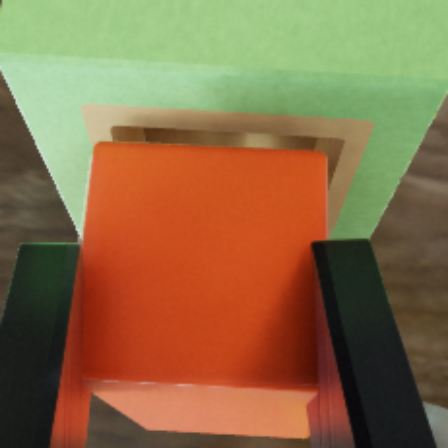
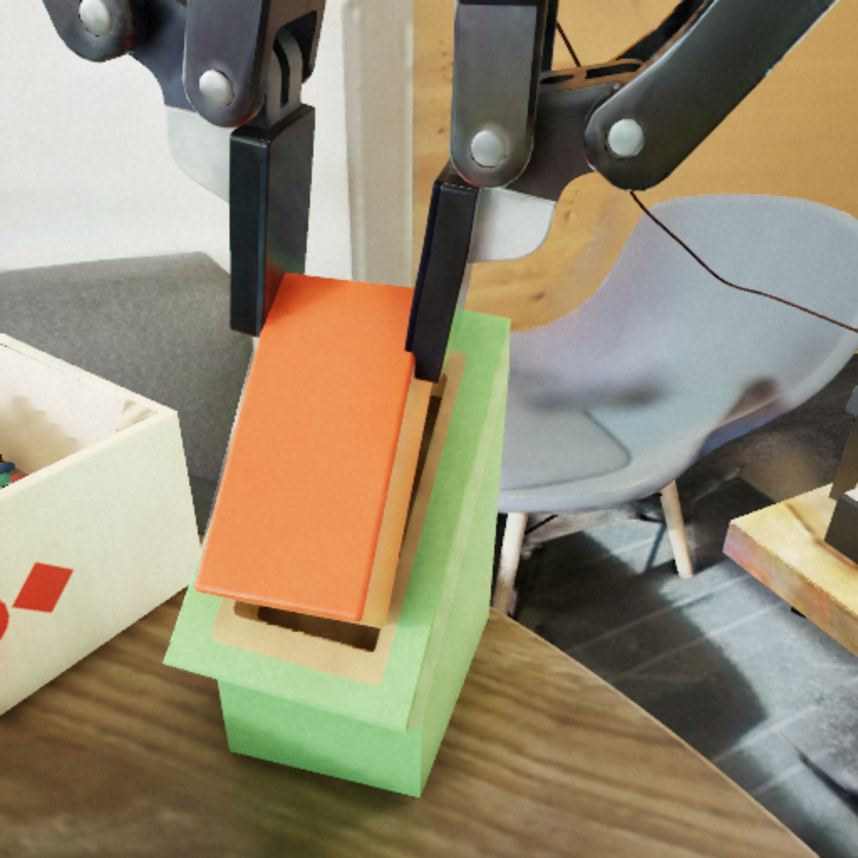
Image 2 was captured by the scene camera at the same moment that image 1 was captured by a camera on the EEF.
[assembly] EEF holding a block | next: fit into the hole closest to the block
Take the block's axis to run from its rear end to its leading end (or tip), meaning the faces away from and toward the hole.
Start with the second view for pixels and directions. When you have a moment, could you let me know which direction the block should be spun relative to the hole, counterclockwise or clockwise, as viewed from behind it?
Clockwise
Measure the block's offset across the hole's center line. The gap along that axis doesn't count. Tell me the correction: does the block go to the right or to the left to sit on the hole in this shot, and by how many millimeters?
To the left, 0.9 millimeters
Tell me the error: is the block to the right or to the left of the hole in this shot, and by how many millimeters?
To the right, 0.9 millimeters
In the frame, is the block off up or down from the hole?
up
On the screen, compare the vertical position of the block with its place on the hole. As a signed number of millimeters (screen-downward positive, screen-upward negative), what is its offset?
-3.5 mm
